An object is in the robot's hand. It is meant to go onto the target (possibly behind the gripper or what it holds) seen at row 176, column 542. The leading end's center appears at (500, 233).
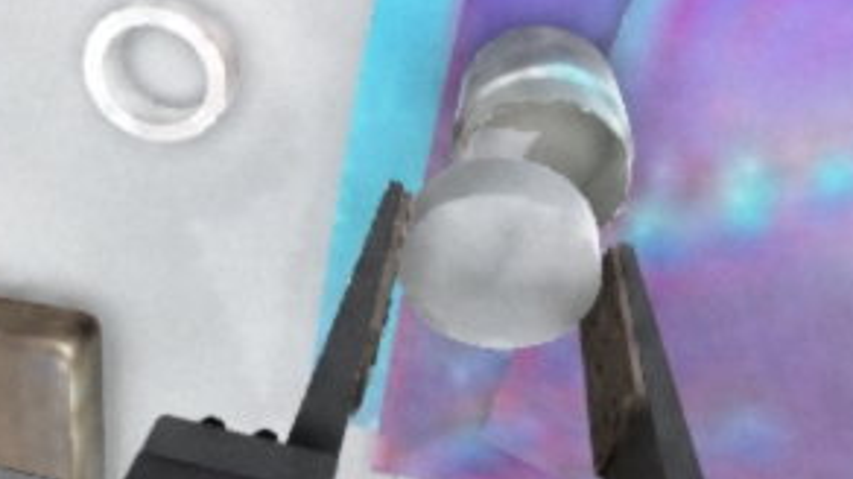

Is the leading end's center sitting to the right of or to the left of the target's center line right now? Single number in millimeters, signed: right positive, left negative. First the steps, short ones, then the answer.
Leading end at (500, 233), target at (542, 176)
Gap along the axis ≈ 6.1 mm
Pushed straight on, it lands at (500, 220)
Its miss has a component of 42.1 px left
Scale that way ≈ 3.81 px/mm
Offset = 42.1 / 3.81 = 11.0 mm
So: -11.0

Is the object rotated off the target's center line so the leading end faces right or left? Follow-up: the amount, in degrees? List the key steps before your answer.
Leading end at (500, 233)
10 mm back along its center line: (498, 261)
If it were straight, that would be at (499, 256)
The difference has a component of 0.8 px left
At about 4.06 px/mm, that's 0.8 / 4.06 = 0.2 mm
Its tail end leans asin(0.2 / 10) = 1° that way, so its leading end points right
So: 1° right

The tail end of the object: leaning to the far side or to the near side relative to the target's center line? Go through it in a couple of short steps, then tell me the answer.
If it were straight, the object would be seen about 33° from end-on
It's seen about 42° from end-on
Its tail end leans 42 - 33 = 9° to the far side, so its leading end points to the near side
So: far side

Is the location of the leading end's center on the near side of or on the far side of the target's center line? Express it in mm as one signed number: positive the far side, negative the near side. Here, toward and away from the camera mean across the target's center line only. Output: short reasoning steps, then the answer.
Leading end at (500, 233), target at (542, 176)
Gap along the axis ≈ 6.1 mm
Pushed straight on, it lands at (500, 220)
Its miss has a component of 45.0 px to the far side
Scale that way ≈ 3.35 px/mm
Offset = 45.0 / 3.35 = 13.4 mm
So: +13.4
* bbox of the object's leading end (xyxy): [405, 155, 596, 303]
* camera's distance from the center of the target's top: 19.9 cm
